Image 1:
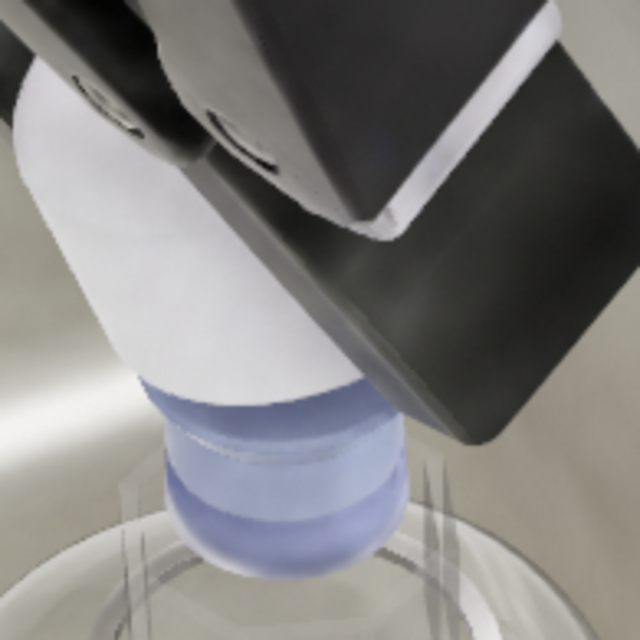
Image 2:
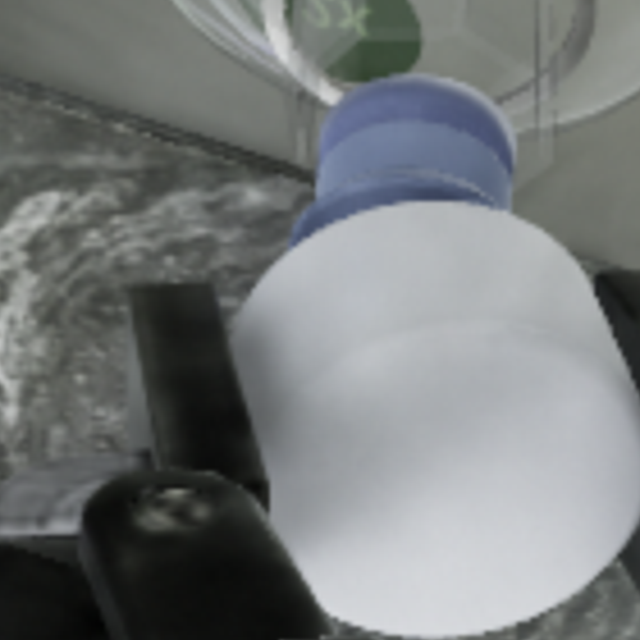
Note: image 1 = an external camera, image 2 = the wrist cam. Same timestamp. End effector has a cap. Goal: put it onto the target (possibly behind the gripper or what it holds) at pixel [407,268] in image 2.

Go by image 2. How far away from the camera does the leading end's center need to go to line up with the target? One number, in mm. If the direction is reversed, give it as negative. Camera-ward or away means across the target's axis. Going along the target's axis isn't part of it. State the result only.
-4.4
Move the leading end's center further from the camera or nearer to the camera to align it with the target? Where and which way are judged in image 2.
Nearer
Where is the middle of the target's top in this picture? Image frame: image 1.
(281, 340)
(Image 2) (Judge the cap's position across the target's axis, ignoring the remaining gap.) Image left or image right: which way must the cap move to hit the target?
Image left
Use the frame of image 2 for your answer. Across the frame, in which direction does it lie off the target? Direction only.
right
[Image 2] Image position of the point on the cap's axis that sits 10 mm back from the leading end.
(436, 433)
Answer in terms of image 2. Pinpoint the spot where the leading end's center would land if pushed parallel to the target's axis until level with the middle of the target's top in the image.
(416, 302)
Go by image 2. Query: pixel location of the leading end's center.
(412, 358)
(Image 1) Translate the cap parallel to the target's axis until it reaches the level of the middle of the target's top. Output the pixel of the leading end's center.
(317, 303)
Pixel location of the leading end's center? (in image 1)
(315, 236)
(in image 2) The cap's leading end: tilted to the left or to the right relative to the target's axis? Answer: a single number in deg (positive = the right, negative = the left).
-13
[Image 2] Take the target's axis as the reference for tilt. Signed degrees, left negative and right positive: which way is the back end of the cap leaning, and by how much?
+13°
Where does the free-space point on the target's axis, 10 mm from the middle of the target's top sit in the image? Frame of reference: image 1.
(277, 232)
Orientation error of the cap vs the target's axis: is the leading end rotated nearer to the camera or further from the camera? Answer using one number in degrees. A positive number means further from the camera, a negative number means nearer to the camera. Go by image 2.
+15
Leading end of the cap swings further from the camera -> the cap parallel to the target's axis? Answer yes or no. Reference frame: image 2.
No
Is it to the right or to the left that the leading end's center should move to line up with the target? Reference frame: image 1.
Left
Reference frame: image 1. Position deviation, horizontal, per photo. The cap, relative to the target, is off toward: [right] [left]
Right
